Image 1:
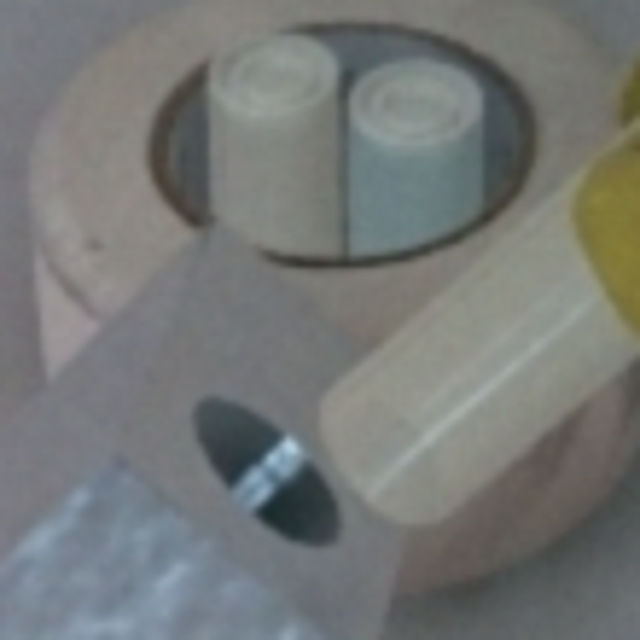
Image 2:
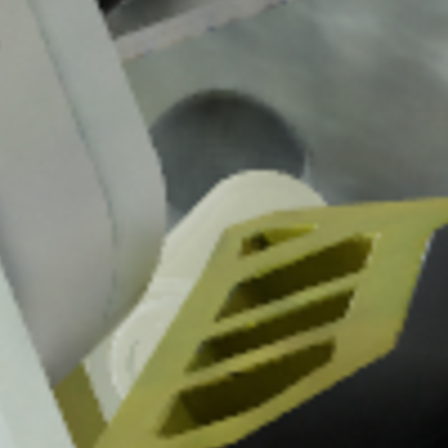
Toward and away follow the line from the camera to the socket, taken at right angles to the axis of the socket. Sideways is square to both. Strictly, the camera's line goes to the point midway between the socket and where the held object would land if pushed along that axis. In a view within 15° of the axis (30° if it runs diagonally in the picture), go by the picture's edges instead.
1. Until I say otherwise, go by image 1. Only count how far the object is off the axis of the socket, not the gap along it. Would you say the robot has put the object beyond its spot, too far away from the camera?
Yes
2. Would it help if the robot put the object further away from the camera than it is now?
No
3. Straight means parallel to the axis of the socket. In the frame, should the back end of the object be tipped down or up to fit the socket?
up
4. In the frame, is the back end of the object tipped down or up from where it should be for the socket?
down
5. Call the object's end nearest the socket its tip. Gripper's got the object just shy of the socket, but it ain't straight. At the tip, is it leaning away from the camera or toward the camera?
Away
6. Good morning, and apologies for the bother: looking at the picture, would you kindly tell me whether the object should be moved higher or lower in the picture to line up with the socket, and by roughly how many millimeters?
Higher, by 6 mm
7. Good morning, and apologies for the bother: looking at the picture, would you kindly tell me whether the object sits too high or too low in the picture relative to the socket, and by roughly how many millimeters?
Too low, by 6 mm
